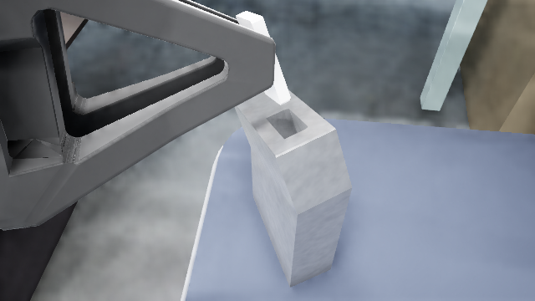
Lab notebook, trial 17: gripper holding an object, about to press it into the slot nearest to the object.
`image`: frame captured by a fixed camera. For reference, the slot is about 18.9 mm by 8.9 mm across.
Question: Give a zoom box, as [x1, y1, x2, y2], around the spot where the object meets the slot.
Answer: [200, 0, 410, 210]
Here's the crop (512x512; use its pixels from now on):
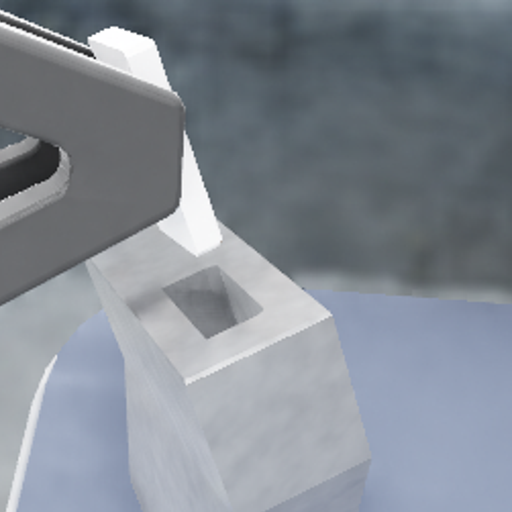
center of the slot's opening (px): (211, 299)
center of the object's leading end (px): (191, 236)
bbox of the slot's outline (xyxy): [161, 263, 266, 339]
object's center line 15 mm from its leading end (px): (154, 135)
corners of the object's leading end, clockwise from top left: (159, 228), (183, 216), (226, 244), (199, 258)
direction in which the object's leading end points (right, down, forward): [0.33, 0.80, 0.51]
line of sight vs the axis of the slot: 62°
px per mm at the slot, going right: 7.3
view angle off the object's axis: 65°

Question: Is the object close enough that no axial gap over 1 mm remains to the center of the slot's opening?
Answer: no
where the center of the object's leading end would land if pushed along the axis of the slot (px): (210, 293)

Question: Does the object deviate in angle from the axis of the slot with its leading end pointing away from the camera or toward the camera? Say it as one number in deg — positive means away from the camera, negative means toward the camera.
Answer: 1

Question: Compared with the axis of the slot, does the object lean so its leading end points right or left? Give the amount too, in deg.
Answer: 1° right

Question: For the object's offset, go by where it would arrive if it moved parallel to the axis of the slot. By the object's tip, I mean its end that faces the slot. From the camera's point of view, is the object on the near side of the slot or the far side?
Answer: The far side.

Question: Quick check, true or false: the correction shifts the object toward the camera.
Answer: True

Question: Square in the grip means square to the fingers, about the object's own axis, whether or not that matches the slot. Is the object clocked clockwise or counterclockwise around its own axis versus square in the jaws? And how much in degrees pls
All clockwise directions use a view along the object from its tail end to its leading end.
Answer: 5° counterclockwise
